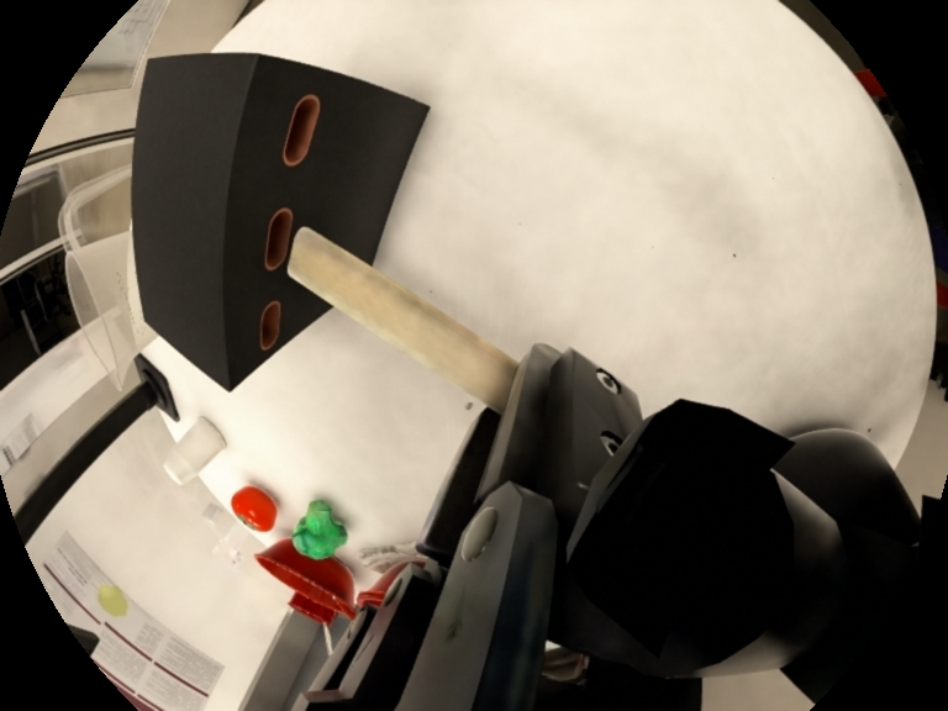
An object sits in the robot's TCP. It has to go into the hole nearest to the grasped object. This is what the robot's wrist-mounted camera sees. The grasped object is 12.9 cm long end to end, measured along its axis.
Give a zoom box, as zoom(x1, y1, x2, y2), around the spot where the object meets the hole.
zoom(150, 40, 500, 390)
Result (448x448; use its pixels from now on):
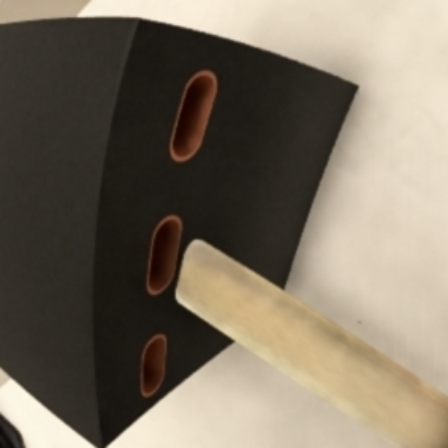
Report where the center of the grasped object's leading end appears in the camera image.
[185, 269]
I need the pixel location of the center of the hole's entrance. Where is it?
[164, 255]
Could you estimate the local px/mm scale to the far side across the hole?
2.8
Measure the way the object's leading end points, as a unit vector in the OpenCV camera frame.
[-0.84, -0.54, -0.05]
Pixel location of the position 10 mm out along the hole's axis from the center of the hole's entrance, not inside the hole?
[201, 273]
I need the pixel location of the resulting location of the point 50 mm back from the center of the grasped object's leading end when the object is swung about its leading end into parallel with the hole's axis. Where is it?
[438, 395]
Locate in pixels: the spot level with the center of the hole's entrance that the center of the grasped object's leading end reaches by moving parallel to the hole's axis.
[153, 253]
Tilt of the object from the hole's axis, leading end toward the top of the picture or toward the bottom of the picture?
up
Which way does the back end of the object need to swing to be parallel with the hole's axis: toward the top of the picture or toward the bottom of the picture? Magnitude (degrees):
up, 6°
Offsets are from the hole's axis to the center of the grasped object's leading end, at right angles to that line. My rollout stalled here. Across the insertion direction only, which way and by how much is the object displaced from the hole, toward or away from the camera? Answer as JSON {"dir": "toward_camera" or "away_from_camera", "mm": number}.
{"dir": "toward_camera", "mm": 3.7}
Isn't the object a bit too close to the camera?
Yes
